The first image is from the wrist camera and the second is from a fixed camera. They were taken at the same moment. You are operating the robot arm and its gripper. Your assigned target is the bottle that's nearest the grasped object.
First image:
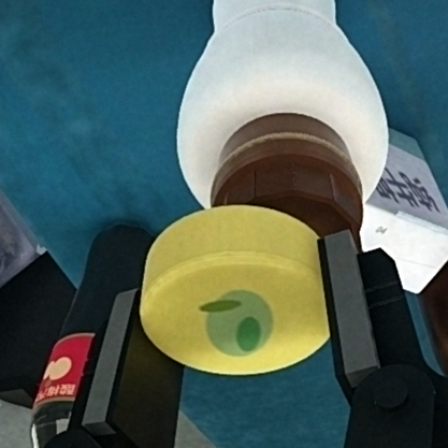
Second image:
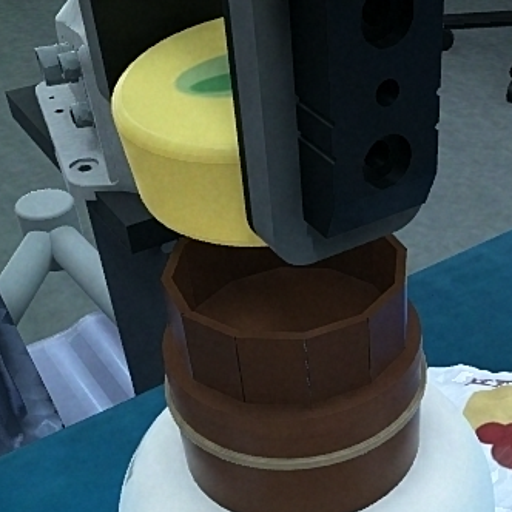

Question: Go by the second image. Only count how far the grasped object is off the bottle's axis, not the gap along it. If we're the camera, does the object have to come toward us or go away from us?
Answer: toward us

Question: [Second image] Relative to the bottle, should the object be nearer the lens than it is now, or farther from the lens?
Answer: Nearer

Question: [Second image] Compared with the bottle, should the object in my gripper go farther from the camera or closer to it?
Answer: It should go closer to the camera.

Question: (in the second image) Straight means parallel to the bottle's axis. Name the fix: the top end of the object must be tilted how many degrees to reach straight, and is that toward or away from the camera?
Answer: 3 degrees away from the camera

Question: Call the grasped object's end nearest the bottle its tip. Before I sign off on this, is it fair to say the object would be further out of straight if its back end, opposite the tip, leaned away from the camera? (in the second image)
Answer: No

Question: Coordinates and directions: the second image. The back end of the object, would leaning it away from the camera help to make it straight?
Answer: Yes

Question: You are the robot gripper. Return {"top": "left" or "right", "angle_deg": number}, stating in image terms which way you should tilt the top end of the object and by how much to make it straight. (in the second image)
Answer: {"top": "right", "angle_deg": 6}

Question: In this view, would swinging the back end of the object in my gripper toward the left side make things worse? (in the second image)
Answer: Yes
